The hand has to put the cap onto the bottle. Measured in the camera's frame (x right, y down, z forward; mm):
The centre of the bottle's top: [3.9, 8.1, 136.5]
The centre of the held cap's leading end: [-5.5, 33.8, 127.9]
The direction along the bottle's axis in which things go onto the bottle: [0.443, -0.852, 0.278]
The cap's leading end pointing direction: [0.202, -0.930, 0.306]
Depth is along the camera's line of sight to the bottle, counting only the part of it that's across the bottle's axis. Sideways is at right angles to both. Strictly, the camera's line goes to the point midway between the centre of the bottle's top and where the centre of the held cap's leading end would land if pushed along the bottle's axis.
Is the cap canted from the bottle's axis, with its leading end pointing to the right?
No
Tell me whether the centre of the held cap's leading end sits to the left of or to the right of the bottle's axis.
Right
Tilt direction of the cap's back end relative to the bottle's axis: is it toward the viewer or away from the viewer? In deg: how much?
Toward, 1°
